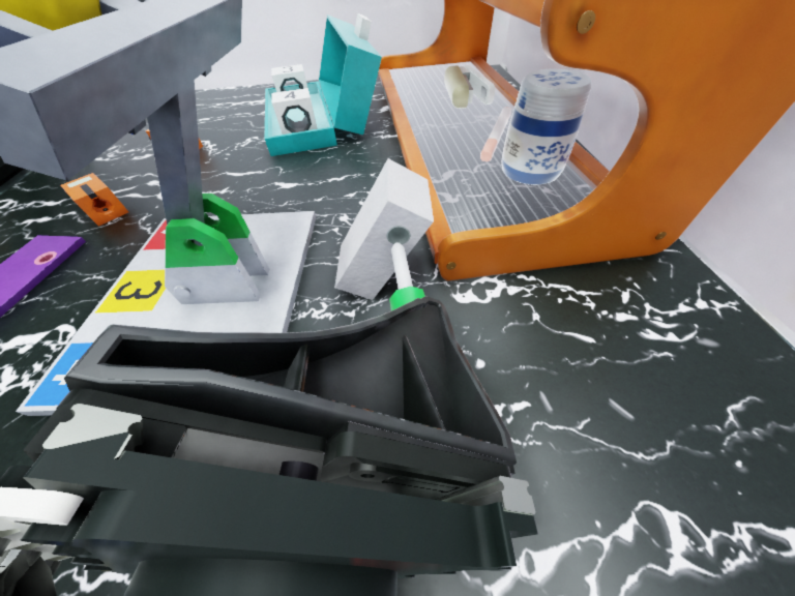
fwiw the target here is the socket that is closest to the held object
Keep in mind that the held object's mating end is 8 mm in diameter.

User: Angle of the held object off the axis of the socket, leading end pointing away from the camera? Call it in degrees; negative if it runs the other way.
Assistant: 0.1

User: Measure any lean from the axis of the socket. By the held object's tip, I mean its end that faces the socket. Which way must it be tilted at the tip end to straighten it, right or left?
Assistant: right

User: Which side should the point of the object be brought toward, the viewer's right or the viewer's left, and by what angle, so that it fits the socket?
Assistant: The viewer's right, 6.7°

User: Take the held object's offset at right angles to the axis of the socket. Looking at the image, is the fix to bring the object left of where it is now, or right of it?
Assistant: The fix is to bring it right.

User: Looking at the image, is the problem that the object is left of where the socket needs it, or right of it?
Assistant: It's left of it.

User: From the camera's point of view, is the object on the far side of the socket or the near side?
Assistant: The far side

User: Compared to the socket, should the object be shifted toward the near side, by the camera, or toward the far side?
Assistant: Toward the near side, 4 mm.
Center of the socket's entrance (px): (398, 235)
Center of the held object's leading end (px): (396, 245)
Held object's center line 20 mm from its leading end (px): (401, 268)
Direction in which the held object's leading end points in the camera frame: [-0.13, -0.76, 0.63]
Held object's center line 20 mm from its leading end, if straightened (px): (397, 268)
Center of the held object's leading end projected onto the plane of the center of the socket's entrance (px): (396, 241)
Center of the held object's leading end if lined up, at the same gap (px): (398, 239)
